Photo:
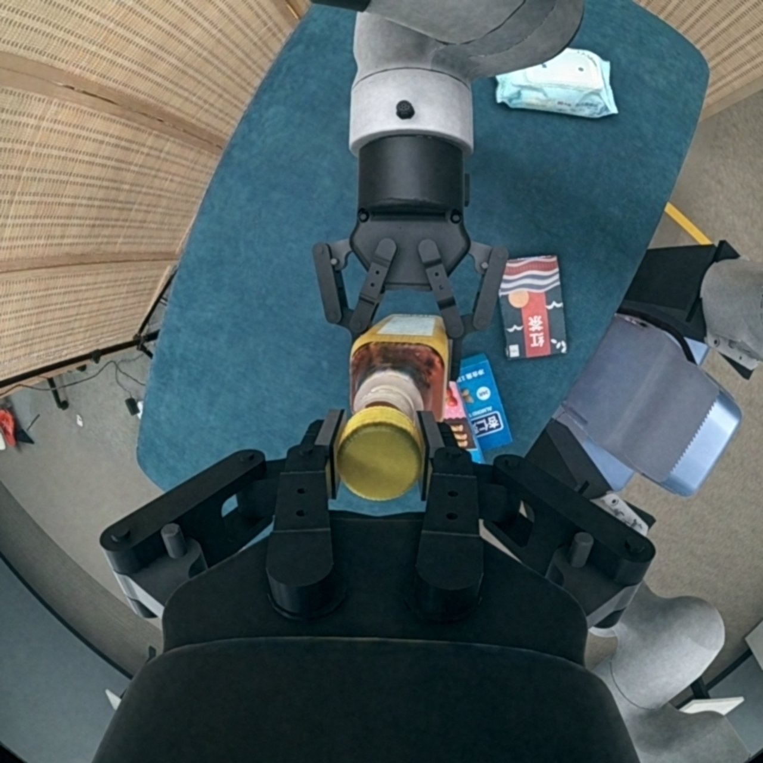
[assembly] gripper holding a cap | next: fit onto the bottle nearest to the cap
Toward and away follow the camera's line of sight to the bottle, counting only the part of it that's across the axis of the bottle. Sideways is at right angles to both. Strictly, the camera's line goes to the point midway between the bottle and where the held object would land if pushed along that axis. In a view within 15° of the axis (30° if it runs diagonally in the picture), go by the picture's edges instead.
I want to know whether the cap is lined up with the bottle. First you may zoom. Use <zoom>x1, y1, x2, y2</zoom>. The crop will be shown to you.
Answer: <zoom>310, 360, 450, 500</zoom>
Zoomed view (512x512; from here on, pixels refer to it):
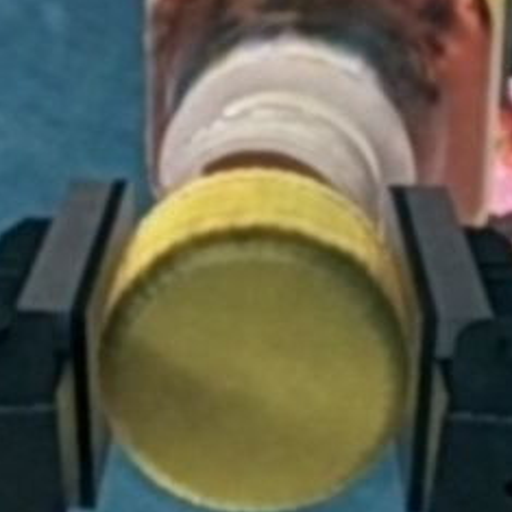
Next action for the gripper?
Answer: Swing the cap's back end 7° to the left and 5° further from the camera, pivoting on its leading end. Move the cap 2.2 mm to the left and 1.6 mm nearer to the camera. Then push it straight on.
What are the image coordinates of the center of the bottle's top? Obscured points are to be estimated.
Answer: [261, 236]
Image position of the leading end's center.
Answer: [256, 300]
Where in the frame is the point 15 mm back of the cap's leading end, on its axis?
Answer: [254, 357]
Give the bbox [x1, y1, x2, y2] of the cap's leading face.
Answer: [116, 165, 397, 424]
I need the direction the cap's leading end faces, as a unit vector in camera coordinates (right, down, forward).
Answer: [0.01, -0.23, 0.97]
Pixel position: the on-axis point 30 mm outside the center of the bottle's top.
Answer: [212, 350]
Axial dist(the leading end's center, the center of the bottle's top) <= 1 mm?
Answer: No
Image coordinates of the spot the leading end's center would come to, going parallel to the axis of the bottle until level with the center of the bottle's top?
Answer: [274, 254]
